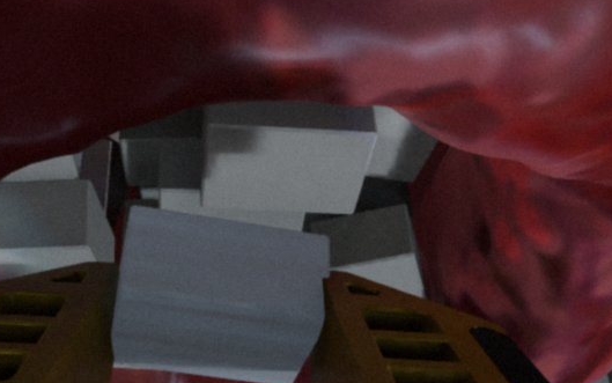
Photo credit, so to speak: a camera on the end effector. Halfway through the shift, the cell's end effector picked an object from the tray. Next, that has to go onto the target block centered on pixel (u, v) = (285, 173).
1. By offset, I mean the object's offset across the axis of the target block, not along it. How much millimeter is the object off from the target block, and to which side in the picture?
14 mm to the left
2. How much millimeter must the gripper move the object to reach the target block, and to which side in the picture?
14 mm to the right
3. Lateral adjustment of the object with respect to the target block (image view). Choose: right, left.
Right
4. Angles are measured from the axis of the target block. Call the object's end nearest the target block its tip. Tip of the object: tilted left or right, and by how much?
Right by 3°
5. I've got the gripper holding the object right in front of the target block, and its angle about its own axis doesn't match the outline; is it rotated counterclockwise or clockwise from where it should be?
It's rotated 7° clockwise from where it should be.
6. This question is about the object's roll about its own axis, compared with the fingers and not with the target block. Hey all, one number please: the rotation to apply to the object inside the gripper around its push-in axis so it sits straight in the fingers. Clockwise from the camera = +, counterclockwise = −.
-9°
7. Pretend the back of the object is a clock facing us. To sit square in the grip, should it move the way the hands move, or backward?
It should move backward, 9°.
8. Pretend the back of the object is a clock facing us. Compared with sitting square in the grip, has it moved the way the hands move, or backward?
It has moved the way the hands move, 9°.
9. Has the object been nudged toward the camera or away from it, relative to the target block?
Toward it
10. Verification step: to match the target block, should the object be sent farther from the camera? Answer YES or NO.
YES
